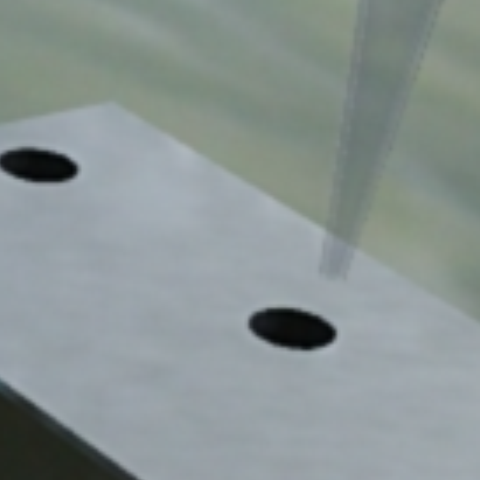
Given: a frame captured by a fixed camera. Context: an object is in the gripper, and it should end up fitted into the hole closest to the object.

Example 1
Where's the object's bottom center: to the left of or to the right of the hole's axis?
right
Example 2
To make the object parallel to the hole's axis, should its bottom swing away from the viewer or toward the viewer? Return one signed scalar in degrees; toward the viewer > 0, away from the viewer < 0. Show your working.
If it were straight, the object would be seen about 64° from end-on
It's seen about 68° from end-on
Its top leans 68 - 64 = 4° away from the viewer, so its bottom points toward the viewer
Answer: -4
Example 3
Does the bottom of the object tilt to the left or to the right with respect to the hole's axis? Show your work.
Bottom at (331, 278)
10 mm back along its center line: (361, 157)
If it were straight, that would be at (352, 159)
The difference has a component of 8.2 px to the right
At about 13.38 px/mm, that's 8.2 / 13.38 = 0.6 mm
Its top leans asin(0.6 / 10) = 3° that way, so its bottom points to the left
Answer: left
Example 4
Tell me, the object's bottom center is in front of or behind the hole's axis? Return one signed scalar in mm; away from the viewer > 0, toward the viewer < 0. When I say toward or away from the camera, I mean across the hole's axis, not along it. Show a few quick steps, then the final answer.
Bottom at (331, 278), hole at (292, 328)
Gap along the axis ≈ 7.9 mm
Pushed straight in, it lands at (315, 368)
Its miss has a component of 35.7 px toward the viewer
Scale that way ≈ 5.79 px/mm
Offset = 35.7 / 5.79 = 6.2 mm
Answer: -6.2
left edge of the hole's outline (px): (248, 320)
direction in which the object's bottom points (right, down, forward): [-0.22, 0.87, 0.43]
